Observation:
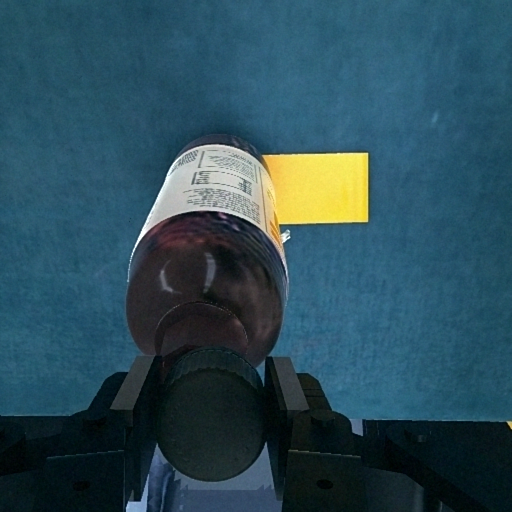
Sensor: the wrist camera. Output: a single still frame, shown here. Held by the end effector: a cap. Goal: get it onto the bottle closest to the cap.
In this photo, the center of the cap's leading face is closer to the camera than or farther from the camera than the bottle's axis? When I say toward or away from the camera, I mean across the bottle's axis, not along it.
farther
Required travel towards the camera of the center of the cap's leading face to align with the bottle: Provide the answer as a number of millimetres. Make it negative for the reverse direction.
1.9
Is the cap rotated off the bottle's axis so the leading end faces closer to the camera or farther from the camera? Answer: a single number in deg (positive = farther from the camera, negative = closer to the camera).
18.3
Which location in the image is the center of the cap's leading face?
(213, 398)
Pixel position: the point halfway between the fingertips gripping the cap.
(212, 397)
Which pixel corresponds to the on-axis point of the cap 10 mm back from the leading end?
(212, 412)
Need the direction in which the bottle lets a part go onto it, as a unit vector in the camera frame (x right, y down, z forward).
[-0.03, -0.41, 0.91]
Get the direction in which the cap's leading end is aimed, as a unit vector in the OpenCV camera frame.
[-0.05, -0.11, 0.99]
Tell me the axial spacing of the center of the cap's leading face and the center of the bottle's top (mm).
5.4
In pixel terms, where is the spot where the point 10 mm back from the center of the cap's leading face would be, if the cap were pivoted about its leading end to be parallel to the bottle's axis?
(212, 422)
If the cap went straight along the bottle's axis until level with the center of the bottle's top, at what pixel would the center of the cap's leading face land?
(214, 386)
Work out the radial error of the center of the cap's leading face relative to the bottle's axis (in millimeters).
5.8
